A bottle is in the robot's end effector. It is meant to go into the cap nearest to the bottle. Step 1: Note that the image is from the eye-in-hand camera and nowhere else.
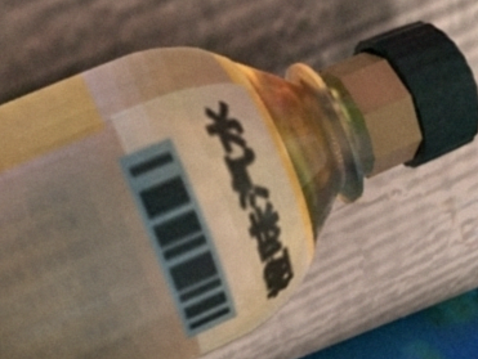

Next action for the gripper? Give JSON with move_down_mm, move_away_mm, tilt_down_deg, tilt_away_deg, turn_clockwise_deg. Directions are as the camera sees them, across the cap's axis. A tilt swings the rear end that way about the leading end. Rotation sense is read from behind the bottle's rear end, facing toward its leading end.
{"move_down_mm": -0.3, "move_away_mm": 2.4, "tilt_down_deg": -1, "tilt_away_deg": 1, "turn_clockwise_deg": 0}
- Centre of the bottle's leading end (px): (387, 105)
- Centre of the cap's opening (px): (386, 103)
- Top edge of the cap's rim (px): (362, 48)
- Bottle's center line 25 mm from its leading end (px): (289, 146)
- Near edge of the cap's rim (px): (409, 94)
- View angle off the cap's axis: 68°
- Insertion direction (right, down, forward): [0.92, -0.35, 0.19]
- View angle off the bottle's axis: 67°
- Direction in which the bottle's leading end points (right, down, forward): [0.91, -0.36, 0.21]
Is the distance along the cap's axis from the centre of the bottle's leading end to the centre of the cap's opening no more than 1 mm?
Yes
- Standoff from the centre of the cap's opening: 0.8 mm
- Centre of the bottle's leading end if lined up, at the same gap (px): (383, 105)
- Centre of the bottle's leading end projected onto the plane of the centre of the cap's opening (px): (390, 103)
